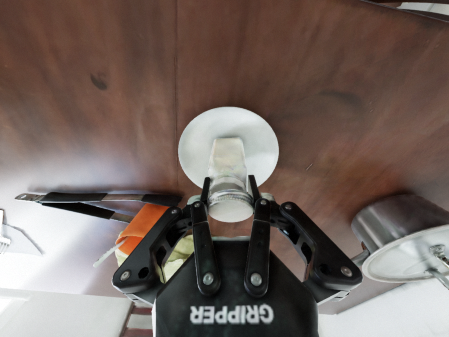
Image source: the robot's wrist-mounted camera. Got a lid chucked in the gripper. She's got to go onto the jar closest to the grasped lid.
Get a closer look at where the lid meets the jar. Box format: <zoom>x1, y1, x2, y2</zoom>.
<zoom>190, 150, 290, 250</zoom>
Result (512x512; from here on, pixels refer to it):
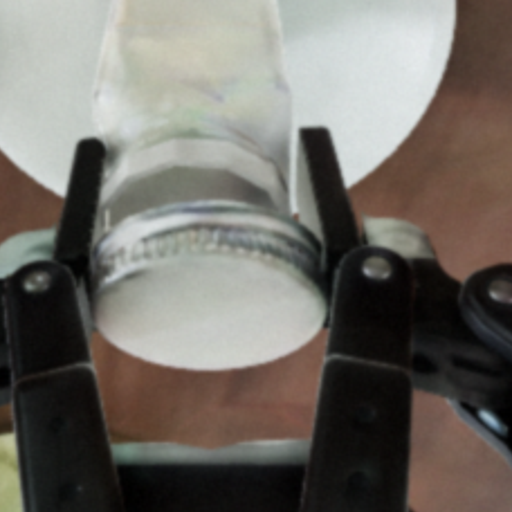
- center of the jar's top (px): (193, 235)
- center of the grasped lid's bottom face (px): (208, 269)
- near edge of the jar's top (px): (193, 159)
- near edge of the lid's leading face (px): (209, 197)
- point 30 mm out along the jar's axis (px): (192, 368)
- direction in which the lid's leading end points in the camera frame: [0.02, -0.71, 0.71]
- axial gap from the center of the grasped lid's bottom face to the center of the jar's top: 7.3 mm
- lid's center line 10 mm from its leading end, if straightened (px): (208, 312)
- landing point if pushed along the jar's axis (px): (207, 241)
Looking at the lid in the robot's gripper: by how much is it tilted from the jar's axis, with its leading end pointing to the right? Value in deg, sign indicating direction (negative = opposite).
0
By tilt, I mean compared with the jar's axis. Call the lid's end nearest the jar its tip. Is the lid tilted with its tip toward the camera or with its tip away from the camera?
It's tilted 11° with its tip toward the camera.
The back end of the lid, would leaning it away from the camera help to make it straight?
No
